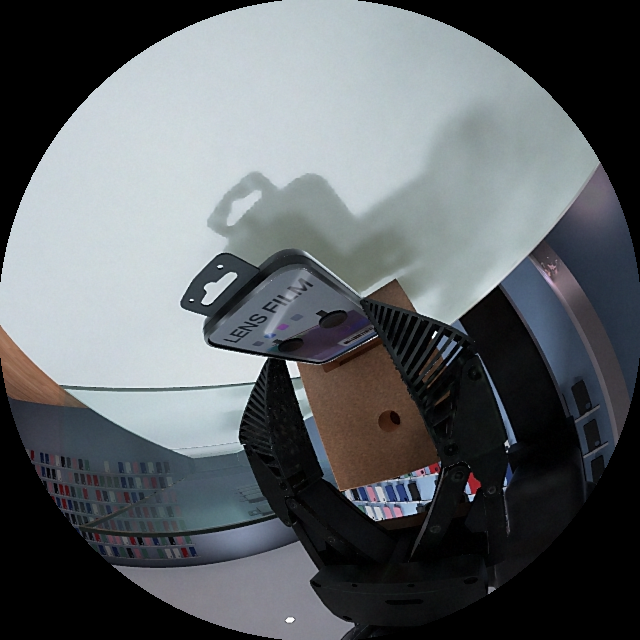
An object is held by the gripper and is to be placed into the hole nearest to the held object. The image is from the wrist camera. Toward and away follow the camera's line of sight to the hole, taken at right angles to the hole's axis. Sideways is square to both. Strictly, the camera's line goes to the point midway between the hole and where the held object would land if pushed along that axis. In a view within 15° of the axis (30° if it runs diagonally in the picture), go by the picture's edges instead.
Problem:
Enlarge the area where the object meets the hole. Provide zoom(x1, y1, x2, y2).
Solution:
zoom(140, 120, 480, 460)
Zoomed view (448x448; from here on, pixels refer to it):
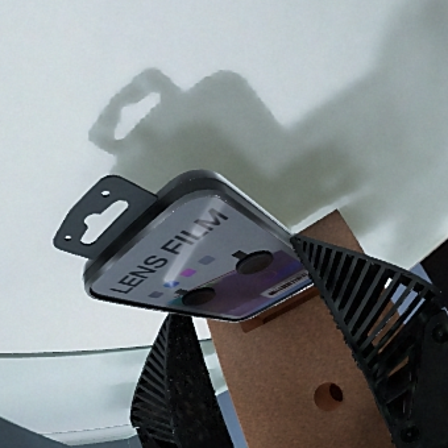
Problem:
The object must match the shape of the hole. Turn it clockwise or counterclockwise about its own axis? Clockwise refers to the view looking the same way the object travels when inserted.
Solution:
counterclockwise
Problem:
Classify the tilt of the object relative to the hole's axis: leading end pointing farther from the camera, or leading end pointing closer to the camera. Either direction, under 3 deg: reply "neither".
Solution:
neither
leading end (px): [280, 294]
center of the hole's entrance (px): [286, 297]
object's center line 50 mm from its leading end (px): [220, 272]
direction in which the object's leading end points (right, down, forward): [0.55, 0.24, 0.80]
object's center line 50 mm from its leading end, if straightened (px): [226, 265]
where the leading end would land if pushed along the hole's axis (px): [286, 297]
